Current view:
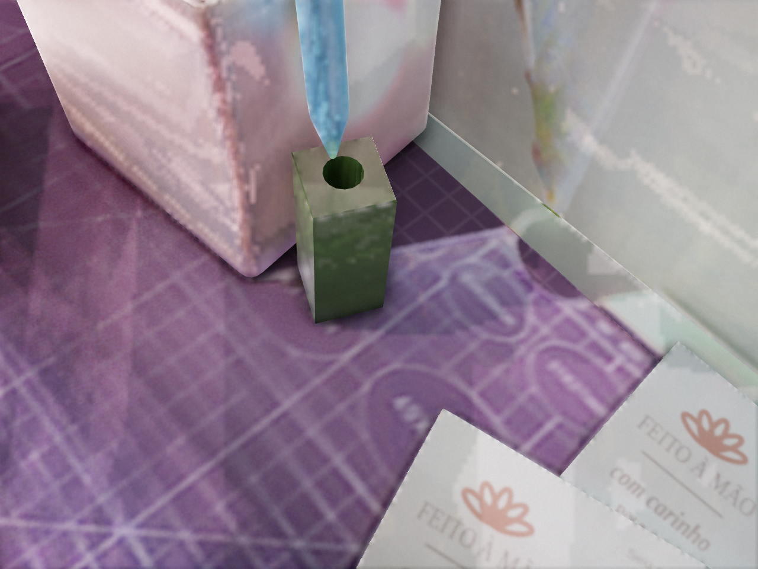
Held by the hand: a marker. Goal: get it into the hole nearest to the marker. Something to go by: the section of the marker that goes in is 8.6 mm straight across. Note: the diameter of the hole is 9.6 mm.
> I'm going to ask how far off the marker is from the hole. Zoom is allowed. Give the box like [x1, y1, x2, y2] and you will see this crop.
[250, 70, 440, 260]
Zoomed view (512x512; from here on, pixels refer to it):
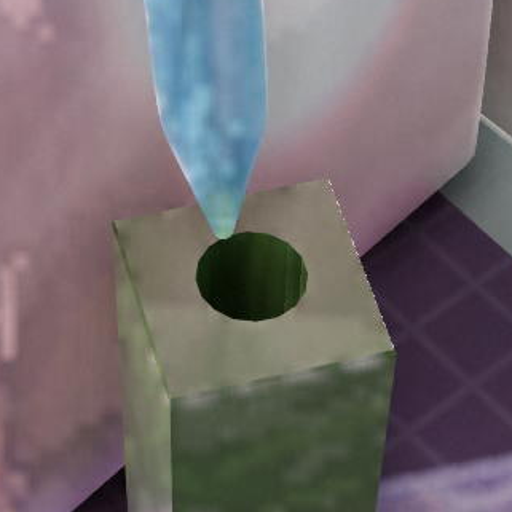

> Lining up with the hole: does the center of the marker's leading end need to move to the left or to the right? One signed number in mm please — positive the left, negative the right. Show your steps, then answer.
Lower end at x=223, y=231, hole at x=251, y=276
Gap along the axis ≈ 5.1 mm
Pushed straight in, it lands at x=223, y=268
Its miss has a component of 29.0 px to the left
Scale that way ≈ 11.58 px/mm
Offset = 29.0 / 11.58 = 2.5 mm
So: -2.5

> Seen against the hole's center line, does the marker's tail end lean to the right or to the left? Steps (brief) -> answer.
Lower end at x=223, y=231
20 mm back along its center line: x=209, y=63
If it were straight, that would be at x=226, y=66
The difference has a component of 16.9 px to the left
At about 13.08 px/mm, that's 16.9 / 13.08 = 1.3 mm
Its tail end leans asin(1.3 / 20) = 4° that way, so its lower end points to the right
So: Left

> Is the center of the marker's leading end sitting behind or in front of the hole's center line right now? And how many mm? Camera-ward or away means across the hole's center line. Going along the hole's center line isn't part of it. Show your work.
Lower end at x=223, y=231, hole at x=251, y=276
Gap along the axis ≈ 5.1 mm
Pushed straight in, it lands at x=223, y=268
Its miss has a component of 6.5 px away from the viewer
Scale that way ≈ 9.24 px/mm
Offset = 6.5 / 9.24 = 0.7 mm
So: Behind, 0.7 mm

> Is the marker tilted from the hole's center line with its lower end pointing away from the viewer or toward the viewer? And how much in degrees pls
Toward, 1°

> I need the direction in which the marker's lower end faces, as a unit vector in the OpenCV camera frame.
[0.01, 0.51, 0.86]

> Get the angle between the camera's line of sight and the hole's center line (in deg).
38°
